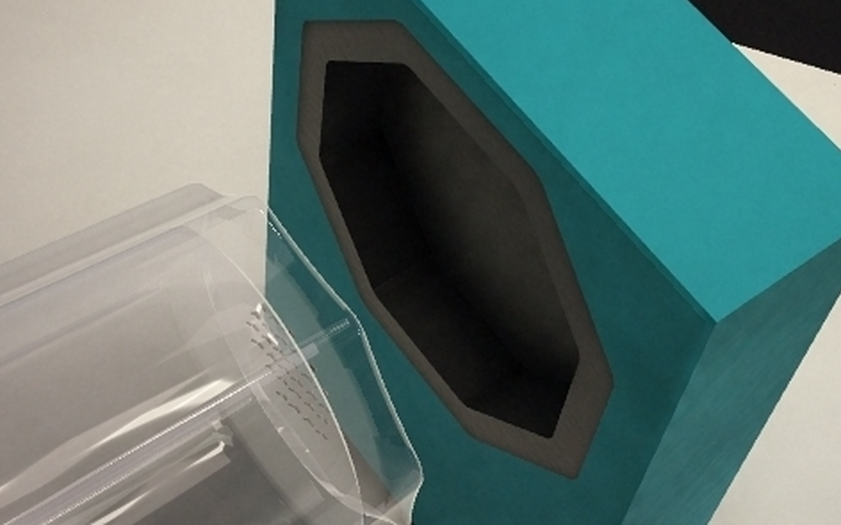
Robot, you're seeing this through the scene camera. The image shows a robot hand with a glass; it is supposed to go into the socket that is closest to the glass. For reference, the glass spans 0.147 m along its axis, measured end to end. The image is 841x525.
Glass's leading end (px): [303, 360]
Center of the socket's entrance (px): [437, 248]
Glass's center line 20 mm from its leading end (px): [197, 423]
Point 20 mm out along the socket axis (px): [340, 304]
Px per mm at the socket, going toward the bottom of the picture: 5.8
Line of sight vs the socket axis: 67°
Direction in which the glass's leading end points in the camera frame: [0.76, -0.42, 0.50]
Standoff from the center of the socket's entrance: 28 mm
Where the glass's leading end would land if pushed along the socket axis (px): [441, 278]
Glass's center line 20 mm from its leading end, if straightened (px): [197, 423]
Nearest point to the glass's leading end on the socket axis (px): [297, 329]

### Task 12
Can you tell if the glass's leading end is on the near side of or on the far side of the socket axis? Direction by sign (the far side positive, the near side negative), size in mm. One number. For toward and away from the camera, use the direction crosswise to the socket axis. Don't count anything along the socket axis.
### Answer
+5

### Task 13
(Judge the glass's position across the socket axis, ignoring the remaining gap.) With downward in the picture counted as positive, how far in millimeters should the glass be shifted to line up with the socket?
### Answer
-5 mm

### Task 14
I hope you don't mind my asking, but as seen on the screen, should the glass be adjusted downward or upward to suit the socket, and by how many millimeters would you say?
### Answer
Upward, 5 mm

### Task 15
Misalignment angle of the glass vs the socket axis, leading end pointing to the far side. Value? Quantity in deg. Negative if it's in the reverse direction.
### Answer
0
